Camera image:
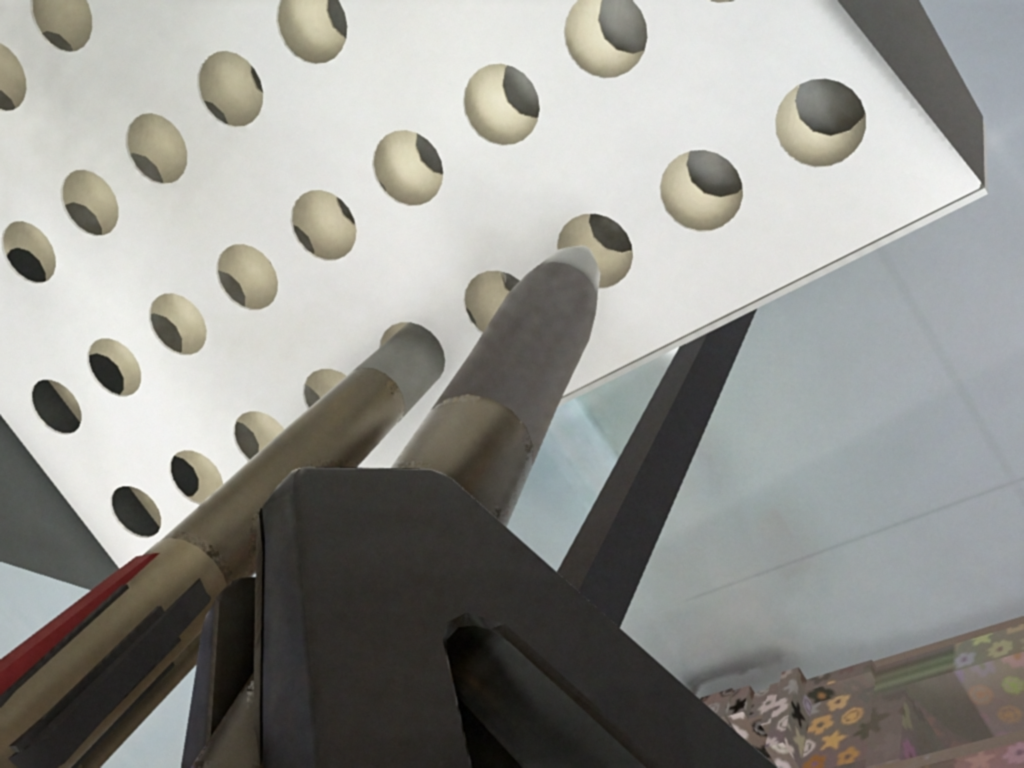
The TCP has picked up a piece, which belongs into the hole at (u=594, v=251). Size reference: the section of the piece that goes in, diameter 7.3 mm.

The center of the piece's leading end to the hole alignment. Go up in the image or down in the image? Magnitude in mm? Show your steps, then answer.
Leading end at (583, 254), hole at (594, 251)
Gap along the axis ≈ 22.5 mm
Pushed straight in, it lands at (626, 204)
Its miss has a component of 50.7 px up in the image
Scale that way ≈ 6.48 px/mm
Offset = 50.7 / 6.48 = 7.8 mm
So: down, 7.8 mm

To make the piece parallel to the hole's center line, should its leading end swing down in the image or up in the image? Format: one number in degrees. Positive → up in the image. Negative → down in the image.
-2

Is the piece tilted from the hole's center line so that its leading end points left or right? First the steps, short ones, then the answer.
Leading end at (583, 254)
50 mm back along its center line: (476, 446)
If it were straight, that would be at (431, 425)
The difference has a component of 44.5 px right
At about 10.09 px/mm, that's 44.5 / 10.09 = 4.4 mm
Its tail end leans asin(4.4 / 50) = 5° that way, so its leading end points left
So: left

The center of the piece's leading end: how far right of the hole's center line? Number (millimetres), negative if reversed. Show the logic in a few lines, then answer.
Leading end at (583, 254), hole at (594, 251)
Gap along the axis ≈ 22.5 mm
Pushed straight in, it lands at (626, 204)
Its miss has a component of 30.6 px right
Scale that way ≈ 6.59 px/mm
Offset = 30.6 / 6.59 = 4.6 mm
So: +4.6

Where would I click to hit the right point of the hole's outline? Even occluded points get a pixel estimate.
(633, 256)

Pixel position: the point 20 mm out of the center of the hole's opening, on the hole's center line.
(553, 299)
